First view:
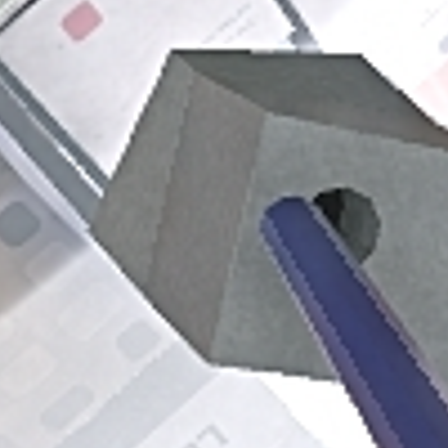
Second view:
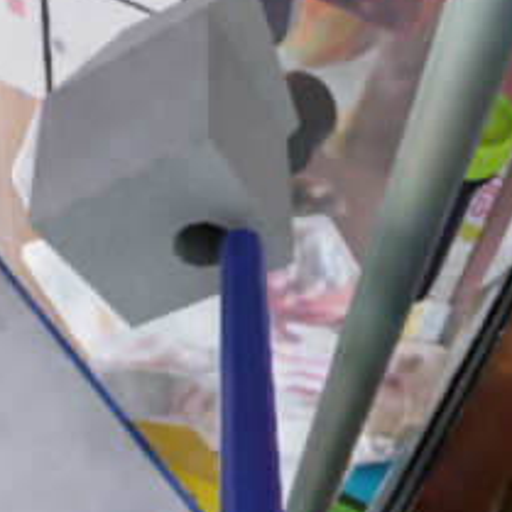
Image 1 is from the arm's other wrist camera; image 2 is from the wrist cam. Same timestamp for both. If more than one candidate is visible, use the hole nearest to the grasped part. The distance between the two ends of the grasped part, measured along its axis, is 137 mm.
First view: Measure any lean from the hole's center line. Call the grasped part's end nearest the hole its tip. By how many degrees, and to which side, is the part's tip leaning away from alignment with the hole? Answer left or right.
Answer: 5.8 degrees, right

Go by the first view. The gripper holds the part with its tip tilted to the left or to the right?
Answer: The tip is tilted to the right.

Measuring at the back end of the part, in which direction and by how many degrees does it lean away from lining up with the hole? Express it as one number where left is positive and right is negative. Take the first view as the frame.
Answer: +5.8°

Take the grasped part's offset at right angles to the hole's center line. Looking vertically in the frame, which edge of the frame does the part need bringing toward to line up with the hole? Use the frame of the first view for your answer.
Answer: The bottom edge

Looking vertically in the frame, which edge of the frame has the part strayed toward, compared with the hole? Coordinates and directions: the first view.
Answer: The top edge

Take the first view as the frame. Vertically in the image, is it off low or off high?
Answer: High

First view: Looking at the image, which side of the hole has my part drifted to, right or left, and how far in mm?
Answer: Left, 8 mm

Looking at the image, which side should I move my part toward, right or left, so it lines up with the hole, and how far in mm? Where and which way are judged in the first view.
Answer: Right, 8 mm

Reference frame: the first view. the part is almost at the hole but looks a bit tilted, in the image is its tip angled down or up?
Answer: its tip is angled up.

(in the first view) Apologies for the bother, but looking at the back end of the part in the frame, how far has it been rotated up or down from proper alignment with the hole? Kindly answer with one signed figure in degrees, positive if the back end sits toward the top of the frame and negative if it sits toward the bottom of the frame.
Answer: -6.5°
